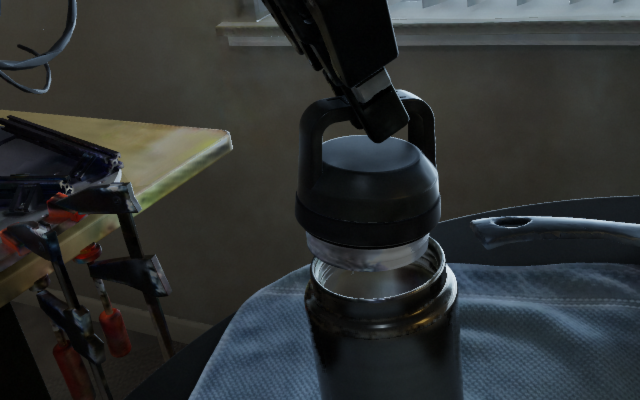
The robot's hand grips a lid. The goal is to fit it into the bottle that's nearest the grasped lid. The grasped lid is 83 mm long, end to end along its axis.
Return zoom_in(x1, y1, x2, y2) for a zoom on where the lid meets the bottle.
zoom_in(270, 110, 490, 330)
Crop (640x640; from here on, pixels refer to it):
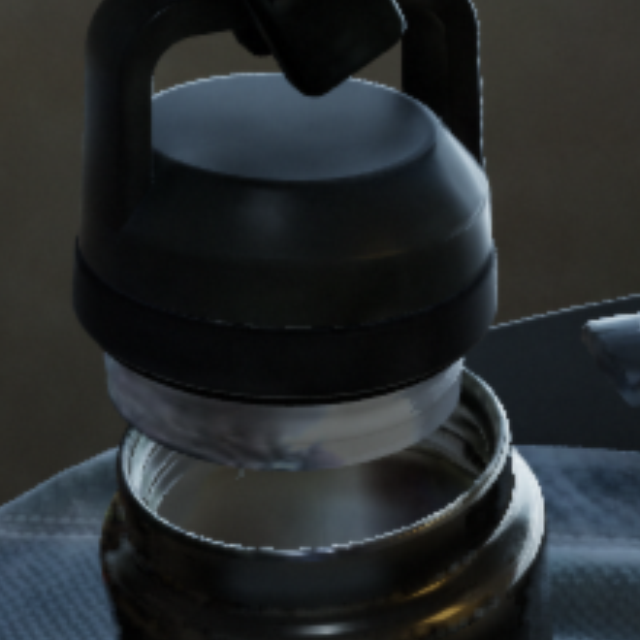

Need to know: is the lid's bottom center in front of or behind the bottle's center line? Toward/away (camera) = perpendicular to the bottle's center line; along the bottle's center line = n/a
Behind

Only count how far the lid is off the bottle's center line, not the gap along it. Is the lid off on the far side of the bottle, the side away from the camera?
Yes

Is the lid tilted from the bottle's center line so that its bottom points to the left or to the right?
Left

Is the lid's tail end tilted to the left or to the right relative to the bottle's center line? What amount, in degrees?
7° right

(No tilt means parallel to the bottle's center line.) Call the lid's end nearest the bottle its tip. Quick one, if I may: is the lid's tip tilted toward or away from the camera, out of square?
Toward

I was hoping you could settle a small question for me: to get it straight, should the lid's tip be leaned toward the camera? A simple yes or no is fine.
No

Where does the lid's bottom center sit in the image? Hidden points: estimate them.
(282,379)

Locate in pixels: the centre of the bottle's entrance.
(310,436)

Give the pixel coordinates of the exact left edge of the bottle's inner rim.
(124,457)

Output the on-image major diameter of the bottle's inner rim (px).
373

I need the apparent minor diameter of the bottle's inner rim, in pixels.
205

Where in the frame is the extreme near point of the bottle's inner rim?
(324,547)

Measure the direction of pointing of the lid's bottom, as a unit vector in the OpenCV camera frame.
[0.02, 0.90, 0.43]

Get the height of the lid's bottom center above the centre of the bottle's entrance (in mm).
6.0

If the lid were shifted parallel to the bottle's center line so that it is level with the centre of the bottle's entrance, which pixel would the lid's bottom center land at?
(286,405)
